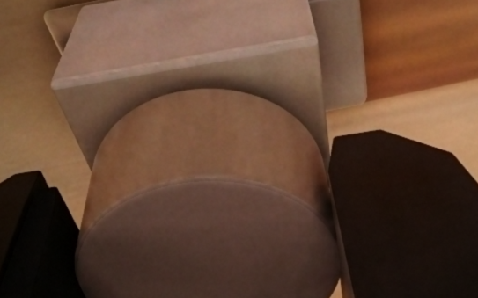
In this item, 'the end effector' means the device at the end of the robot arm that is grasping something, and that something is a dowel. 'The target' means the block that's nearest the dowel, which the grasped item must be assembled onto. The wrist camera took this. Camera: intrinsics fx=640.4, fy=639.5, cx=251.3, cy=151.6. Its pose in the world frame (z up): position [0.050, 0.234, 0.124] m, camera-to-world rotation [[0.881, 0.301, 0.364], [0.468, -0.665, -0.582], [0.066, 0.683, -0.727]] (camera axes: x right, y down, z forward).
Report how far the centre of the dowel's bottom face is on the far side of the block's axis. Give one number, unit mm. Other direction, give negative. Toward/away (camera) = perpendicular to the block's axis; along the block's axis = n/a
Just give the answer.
0.6
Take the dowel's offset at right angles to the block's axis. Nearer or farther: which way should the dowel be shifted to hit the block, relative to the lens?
Nearer
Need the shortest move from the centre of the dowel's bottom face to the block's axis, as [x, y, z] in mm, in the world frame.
[-0.3, 0.6, 0.0]
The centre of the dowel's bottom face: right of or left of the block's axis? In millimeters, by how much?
0.0 mm
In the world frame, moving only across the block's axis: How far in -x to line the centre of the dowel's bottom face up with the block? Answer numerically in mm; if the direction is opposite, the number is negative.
0.3
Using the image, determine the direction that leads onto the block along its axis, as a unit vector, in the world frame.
[0.00, 0.00, -1.00]
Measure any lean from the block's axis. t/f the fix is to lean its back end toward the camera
false
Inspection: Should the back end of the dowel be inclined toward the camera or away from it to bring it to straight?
The back end should be inclined 3° away from the camera.
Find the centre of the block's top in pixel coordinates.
[209, 159]
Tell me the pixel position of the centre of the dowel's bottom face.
[209, 180]
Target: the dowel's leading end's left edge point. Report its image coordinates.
[94, 183]
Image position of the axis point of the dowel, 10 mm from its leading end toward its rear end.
[210, 244]
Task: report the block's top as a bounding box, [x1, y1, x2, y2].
[45, 36, 338, 252]
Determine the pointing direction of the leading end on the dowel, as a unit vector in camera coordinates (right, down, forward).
[-0.05, -0.64, 0.77]
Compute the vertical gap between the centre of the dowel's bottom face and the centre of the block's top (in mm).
2.9
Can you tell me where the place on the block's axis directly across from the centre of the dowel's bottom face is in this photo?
[209, 177]
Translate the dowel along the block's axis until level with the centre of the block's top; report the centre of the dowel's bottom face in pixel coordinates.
[209, 163]
